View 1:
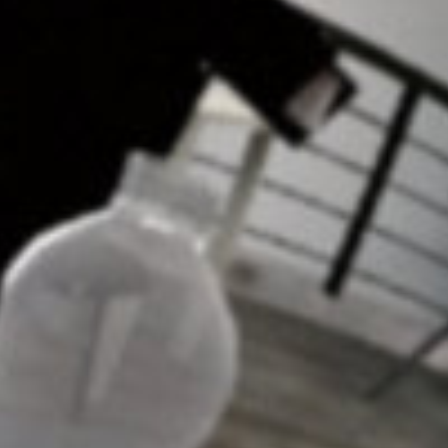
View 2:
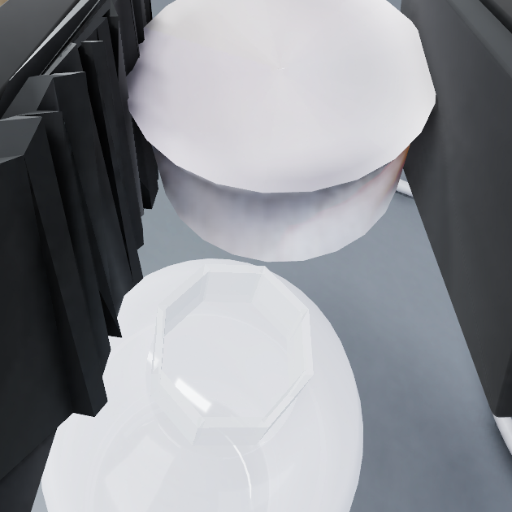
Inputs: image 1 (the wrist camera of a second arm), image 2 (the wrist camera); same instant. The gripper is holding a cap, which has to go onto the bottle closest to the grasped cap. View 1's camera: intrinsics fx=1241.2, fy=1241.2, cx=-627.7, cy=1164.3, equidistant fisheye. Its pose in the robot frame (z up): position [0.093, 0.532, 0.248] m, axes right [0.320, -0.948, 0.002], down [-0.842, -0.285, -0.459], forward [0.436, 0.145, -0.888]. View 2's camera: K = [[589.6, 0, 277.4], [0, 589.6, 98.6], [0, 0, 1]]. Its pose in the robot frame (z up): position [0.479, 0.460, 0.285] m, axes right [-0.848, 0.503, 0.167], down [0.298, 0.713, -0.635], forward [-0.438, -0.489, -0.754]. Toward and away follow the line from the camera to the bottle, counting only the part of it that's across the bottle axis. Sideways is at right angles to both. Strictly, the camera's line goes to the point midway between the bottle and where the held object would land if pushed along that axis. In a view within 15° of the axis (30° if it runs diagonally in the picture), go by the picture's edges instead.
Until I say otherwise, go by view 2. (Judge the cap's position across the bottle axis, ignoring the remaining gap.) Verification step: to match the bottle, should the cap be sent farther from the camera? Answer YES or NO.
NO
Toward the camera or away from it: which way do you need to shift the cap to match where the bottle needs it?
Toward
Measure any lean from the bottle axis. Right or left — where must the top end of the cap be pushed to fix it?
It must be pushed to the right.
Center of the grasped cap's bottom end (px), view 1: (258, 98)
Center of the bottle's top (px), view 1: (177, 172)
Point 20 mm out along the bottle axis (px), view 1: (198, 109)
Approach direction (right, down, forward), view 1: [0.00, 0.46, 0.89]
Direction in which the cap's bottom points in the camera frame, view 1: [-0.15, 0.52, 0.84]
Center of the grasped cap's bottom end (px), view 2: (280, 152)
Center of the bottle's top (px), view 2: (234, 339)
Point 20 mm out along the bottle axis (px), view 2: (251, 288)
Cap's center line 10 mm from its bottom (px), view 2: (280, 102)
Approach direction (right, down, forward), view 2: [-0.17, 0.63, 0.75]
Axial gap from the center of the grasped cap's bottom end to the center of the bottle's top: 31 mm
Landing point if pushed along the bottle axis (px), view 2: (249, 254)
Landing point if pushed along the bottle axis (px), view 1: (223, 197)
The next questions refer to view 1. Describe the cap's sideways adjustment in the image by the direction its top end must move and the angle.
Left, 4.7°
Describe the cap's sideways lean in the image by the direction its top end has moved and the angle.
Right, 4.7°
